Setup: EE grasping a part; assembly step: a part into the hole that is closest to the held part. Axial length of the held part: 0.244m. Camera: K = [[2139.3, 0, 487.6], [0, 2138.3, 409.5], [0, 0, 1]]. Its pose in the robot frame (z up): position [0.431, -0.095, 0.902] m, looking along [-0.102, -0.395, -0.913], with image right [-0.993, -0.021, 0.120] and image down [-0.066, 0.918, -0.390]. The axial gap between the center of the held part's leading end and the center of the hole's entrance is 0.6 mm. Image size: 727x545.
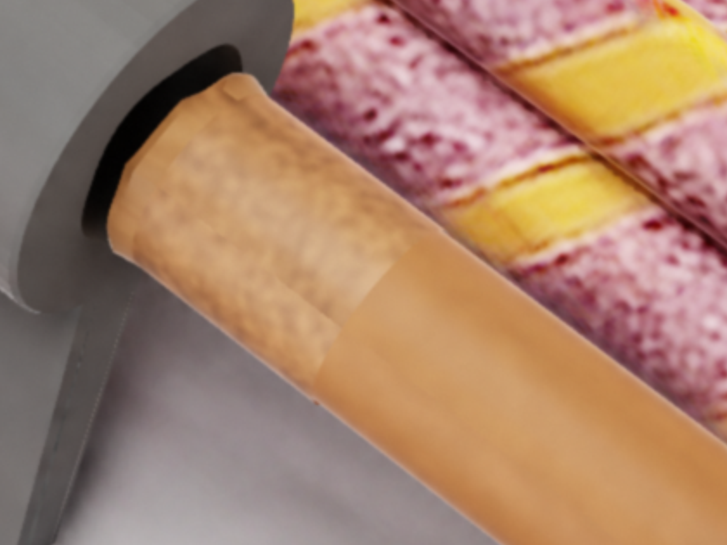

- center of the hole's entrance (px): (161, 147)
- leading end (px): (173, 158)
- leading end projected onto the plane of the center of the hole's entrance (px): (167, 154)
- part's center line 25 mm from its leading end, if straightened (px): (402, 333)
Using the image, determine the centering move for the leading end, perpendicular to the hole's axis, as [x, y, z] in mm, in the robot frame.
[0.4, 0.6, 2.1]
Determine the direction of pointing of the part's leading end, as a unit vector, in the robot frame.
[0.80, -0.60, -0.01]
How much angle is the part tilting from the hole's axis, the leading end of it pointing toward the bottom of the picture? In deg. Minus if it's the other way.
0
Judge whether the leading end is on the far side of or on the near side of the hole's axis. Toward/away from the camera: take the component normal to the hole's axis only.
far side
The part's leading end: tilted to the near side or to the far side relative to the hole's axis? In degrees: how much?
far side, 1°
